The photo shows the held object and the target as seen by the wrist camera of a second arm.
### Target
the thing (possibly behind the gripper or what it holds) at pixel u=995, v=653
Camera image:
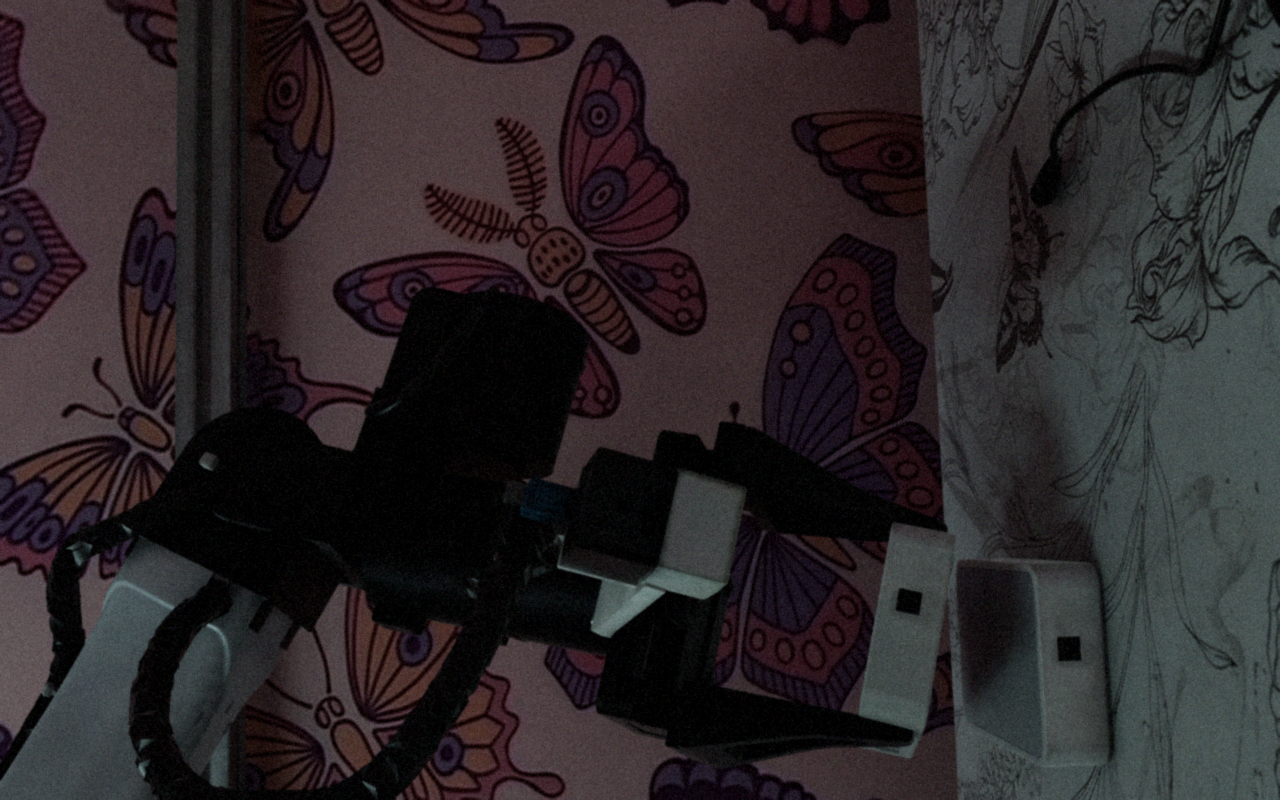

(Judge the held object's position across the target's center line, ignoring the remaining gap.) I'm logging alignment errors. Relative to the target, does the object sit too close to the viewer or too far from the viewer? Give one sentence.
It sits too close to the viewer.

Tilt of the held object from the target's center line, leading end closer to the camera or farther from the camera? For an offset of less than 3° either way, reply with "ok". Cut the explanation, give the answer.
closer

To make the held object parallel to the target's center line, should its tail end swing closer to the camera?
yes

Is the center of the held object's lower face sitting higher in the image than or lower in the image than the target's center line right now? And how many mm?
0.2 mm higher

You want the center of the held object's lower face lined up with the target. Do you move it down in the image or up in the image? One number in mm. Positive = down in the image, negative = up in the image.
0.2

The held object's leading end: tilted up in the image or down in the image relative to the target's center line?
down

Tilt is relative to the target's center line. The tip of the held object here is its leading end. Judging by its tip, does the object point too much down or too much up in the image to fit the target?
down

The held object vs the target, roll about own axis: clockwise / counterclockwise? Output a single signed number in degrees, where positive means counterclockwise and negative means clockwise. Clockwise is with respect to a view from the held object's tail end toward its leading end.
15.2

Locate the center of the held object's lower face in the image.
(934, 654)

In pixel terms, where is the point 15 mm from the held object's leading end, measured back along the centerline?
(892, 645)

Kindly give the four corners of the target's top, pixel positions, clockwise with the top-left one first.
(954, 557), (1034, 563), (1047, 773), (962, 726)

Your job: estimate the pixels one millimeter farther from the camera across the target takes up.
0.8

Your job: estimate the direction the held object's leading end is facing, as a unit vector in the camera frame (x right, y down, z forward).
[0.96, 0.17, -0.22]

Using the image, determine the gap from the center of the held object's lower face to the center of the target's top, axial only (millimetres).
23.5

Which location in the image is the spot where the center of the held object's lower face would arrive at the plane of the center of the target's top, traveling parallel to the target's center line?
(998, 652)
